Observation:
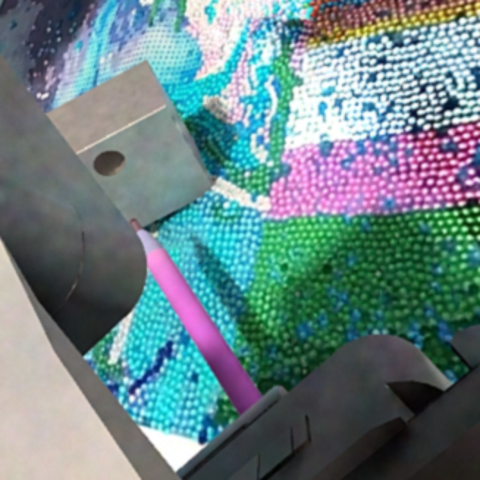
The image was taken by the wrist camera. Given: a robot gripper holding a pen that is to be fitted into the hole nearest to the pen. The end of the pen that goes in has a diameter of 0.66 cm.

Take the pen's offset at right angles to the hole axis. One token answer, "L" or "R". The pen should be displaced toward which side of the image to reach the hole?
L
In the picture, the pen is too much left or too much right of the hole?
Too much right
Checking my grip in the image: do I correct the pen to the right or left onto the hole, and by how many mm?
Left, 1.5 mm
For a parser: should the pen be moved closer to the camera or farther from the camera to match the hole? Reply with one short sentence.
It should be moved closer to the camera.
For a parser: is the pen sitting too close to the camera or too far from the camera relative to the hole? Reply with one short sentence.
It is too far from the camera.
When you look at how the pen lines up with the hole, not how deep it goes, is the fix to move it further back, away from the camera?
No
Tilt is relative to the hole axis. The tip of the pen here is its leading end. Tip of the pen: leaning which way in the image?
Left
